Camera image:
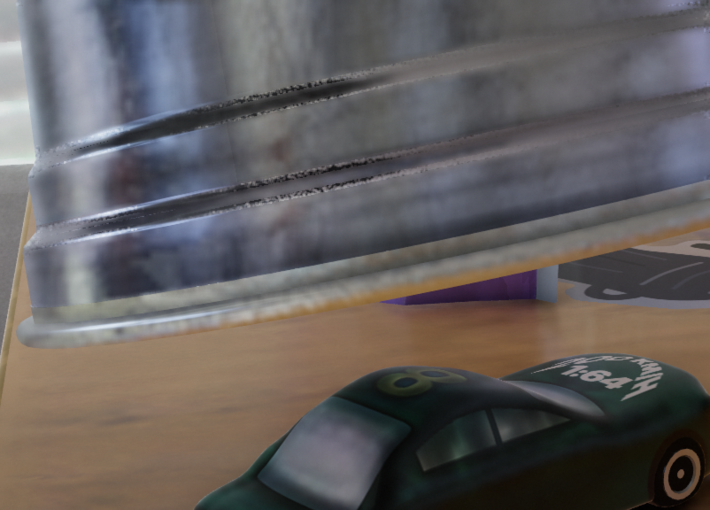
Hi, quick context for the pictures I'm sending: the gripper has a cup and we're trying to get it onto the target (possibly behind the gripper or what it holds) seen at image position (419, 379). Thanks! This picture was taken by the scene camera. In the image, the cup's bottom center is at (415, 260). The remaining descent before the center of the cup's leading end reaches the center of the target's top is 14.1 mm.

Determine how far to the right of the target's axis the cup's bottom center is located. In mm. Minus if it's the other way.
0.5
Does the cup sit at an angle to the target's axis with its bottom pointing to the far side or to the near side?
Near side
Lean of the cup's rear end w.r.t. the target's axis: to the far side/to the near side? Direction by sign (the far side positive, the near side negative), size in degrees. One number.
11
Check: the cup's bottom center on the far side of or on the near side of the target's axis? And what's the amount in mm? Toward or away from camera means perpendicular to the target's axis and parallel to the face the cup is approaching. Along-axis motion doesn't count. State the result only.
Far side, 2.9 mm
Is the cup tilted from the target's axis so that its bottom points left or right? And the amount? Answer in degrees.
Right, 7 degrees
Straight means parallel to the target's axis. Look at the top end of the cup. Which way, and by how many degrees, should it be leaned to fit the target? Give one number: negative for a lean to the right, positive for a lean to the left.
-7°
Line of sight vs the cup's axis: 86 degrees
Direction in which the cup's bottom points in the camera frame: [0.20, 0.98, 0.05]
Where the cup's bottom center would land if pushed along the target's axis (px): (422, 371)
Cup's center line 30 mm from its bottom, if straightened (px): (397, 10)
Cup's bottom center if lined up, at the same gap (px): (411, 267)
